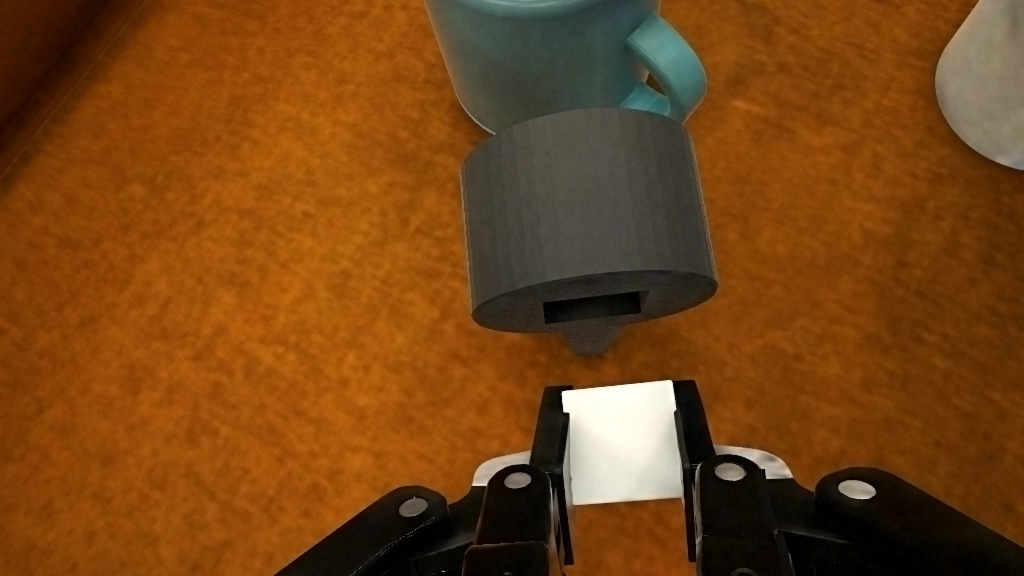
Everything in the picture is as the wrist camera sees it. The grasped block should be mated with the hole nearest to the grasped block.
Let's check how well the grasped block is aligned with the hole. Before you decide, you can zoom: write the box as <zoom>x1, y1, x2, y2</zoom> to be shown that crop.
<zoom>430, 140, 800, 510</zoom>
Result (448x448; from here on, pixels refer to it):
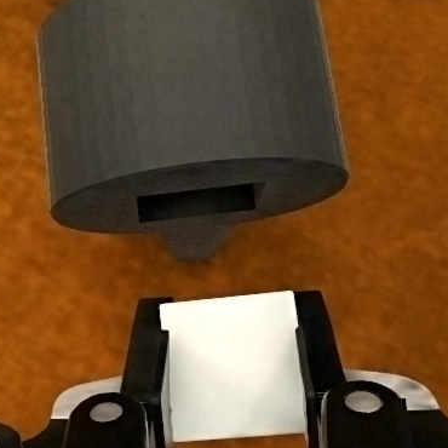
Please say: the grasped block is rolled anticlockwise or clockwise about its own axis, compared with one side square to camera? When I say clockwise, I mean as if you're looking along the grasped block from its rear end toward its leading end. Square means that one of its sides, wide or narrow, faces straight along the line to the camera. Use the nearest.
anticlockwise
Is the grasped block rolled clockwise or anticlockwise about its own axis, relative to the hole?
anticlockwise
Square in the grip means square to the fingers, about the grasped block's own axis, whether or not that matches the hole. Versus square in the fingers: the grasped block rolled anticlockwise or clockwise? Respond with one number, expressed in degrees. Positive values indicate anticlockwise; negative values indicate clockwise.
0
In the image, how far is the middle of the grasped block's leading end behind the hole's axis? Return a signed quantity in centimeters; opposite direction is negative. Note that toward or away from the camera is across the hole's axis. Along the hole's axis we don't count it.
0.28
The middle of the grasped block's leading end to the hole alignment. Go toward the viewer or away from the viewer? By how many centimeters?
toward, 0.28 cm
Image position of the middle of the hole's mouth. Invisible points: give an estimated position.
(197, 203)
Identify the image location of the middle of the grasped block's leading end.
(228, 303)
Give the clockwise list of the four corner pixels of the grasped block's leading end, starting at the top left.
(158, 303), (293, 290), (290, 302), (173, 314)
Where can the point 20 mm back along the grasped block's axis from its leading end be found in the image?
(241, 409)
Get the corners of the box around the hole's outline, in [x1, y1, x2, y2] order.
[130, 181, 266, 222]
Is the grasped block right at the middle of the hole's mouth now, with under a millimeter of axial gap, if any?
no
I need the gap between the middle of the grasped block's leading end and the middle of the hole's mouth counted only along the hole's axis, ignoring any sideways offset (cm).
1.99 cm
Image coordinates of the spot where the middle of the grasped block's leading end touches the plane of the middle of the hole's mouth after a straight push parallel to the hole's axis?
(215, 204)
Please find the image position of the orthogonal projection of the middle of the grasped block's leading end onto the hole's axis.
(210, 304)
